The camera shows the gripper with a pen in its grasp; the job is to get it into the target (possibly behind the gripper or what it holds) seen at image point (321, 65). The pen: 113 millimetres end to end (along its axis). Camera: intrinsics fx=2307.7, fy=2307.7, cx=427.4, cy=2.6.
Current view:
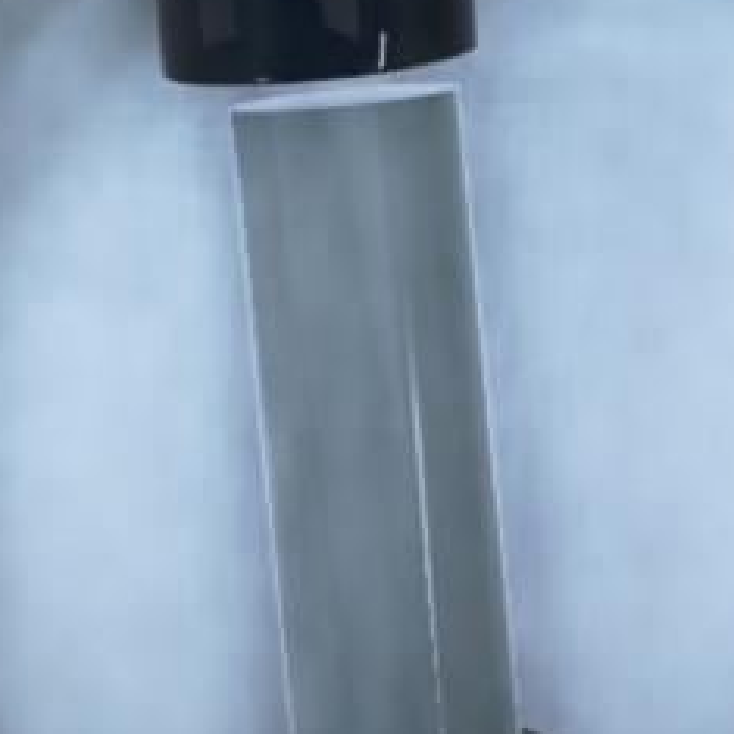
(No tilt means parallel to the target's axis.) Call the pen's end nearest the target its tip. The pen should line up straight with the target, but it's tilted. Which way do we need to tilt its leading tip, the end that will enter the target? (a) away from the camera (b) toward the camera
b
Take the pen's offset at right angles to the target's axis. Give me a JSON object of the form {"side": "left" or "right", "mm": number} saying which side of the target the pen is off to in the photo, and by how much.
{"side": "right", "mm": 0.7}
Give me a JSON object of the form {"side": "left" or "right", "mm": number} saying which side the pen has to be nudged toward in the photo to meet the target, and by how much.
{"side": "left", "mm": 0.7}
